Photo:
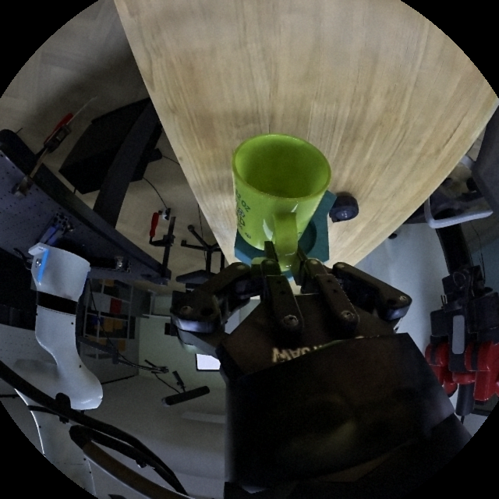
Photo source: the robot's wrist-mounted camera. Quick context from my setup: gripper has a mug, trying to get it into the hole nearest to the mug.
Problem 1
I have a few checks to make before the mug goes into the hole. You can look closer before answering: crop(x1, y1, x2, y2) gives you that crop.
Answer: crop(170, 140, 330, 300)
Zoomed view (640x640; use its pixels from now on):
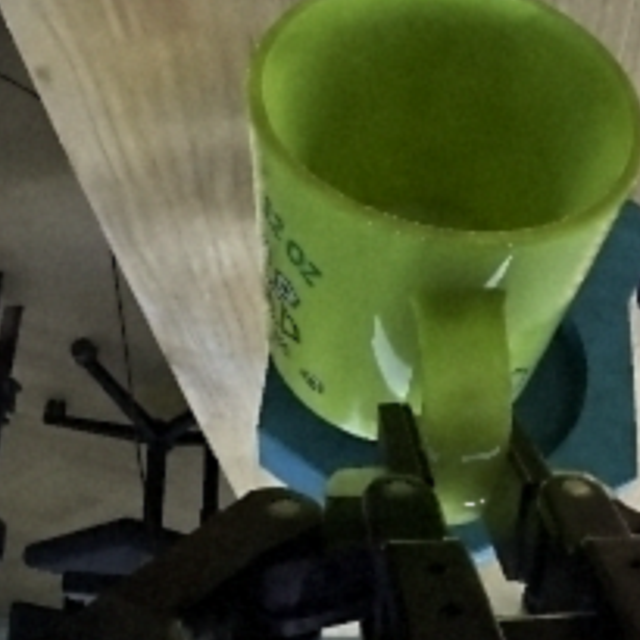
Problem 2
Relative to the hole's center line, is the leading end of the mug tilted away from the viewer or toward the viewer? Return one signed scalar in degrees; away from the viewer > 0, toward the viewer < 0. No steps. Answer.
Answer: 0
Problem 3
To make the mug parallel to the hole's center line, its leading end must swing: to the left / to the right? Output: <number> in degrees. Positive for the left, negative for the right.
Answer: 1
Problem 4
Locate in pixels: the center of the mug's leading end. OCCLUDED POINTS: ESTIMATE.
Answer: (403, 318)
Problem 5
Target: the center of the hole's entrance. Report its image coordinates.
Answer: (460, 353)
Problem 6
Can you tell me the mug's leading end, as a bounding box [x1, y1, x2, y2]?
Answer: [265, 211, 536, 447]
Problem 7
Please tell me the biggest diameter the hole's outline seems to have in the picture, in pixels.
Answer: 267
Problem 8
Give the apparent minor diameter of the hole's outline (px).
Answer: 229
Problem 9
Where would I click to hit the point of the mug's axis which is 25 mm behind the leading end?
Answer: (413, 271)
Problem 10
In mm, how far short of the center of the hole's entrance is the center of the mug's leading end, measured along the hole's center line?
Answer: 19.9 mm
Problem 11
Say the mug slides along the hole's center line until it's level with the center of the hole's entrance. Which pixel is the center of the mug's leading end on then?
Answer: (395, 350)
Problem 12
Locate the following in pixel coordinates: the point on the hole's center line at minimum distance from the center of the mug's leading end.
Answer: (472, 322)
